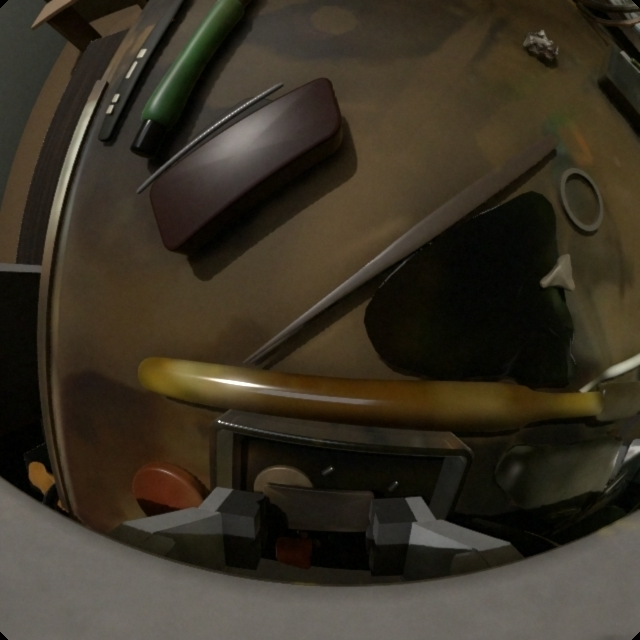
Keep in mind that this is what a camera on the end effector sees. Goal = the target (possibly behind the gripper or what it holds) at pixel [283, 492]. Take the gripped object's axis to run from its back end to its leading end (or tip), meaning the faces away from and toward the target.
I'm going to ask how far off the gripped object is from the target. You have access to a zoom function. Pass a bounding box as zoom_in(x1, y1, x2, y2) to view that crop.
zoom_in(210, 360, 420, 570)
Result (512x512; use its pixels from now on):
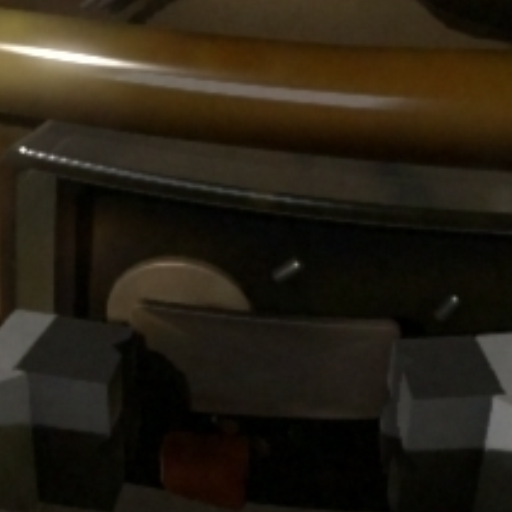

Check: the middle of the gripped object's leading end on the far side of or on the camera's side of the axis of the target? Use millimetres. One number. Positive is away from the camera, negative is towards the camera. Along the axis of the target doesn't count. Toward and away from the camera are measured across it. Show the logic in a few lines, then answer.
Leading end at (264, 359), target at (180, 324)
Gap along the axis ≈ 9.6 mm
Pushed straight on, it lands at (268, 314)
Its miss has a component of 25.7 px towards the camera
Scale that way ≈ 5.84 px/mm
Offset = 25.7 / 5.84 = 4.4 mm
So: -4.4

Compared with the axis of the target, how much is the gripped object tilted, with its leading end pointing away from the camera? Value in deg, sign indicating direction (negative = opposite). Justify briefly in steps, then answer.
Leading end at (264, 359)
10 mm back along its center line: (260, 413)
If it were straight, that would be at (258, 414)
The difference has a component of 1.1 px towards the camera
At about 6.32 px/mm, that's 1.1 / 6.32 = 0.2 mm
Its back end leans asin(0.2 / 10) = 1° that way, so its leading end points away from the camera
So: 1

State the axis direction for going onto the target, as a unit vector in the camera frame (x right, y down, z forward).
[0.06, -0.08, 1.00]

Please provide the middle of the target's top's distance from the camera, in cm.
10.4 cm
